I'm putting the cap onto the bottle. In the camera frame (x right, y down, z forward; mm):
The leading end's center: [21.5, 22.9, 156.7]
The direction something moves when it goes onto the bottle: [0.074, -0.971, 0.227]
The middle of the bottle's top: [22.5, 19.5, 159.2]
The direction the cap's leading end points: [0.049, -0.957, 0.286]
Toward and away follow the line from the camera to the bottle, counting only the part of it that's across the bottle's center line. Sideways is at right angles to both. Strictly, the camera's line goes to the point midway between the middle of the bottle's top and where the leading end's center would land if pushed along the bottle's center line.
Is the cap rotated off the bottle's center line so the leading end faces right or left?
Left

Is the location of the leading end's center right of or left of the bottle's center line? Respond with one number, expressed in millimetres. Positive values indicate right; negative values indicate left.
-0.4

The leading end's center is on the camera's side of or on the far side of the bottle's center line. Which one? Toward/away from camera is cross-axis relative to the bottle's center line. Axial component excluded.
Camera's side

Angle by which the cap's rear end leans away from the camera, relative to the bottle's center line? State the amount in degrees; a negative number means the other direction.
-3
